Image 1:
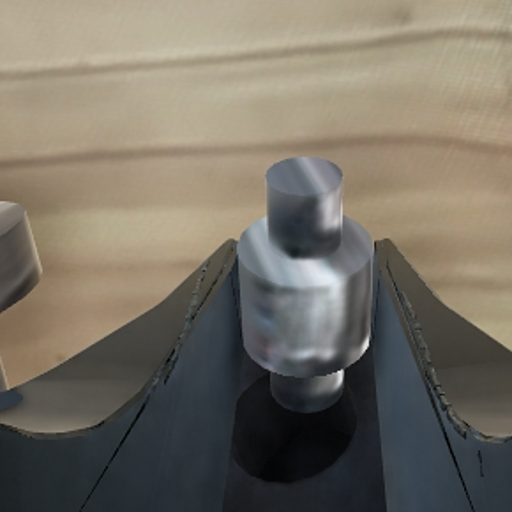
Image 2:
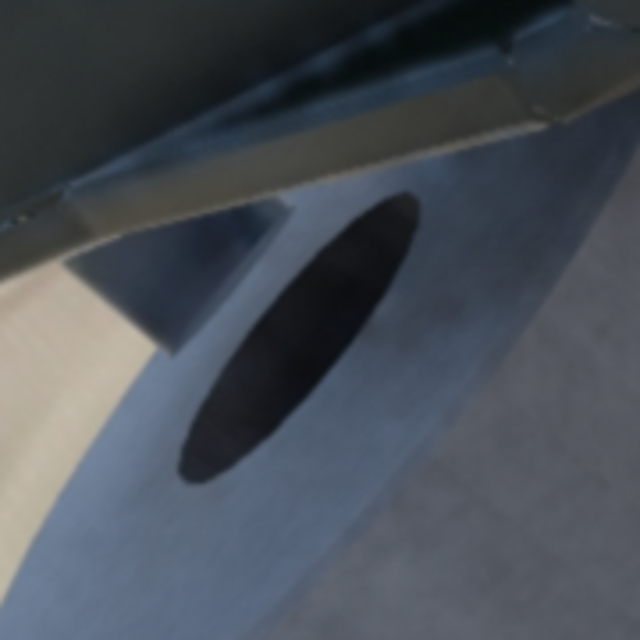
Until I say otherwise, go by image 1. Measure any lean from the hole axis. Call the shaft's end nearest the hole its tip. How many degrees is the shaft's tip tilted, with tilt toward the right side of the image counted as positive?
-14.0°
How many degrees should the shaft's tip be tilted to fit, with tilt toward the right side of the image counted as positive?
14.0°
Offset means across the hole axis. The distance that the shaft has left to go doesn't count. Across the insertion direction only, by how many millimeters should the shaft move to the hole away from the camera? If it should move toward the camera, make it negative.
-2 mm
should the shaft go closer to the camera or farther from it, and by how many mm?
closer to the camera, 2 mm
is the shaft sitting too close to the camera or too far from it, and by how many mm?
too far from the camera, 2 mm
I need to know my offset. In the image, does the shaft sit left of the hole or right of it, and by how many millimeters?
Right of it, 5 mm
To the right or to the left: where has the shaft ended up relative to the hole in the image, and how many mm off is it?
To the right, 5 mm
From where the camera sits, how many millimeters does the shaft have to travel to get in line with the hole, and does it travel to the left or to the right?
5 mm, to the left
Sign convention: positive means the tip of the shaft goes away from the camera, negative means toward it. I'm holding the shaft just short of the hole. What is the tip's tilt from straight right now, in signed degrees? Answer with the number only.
-7.0
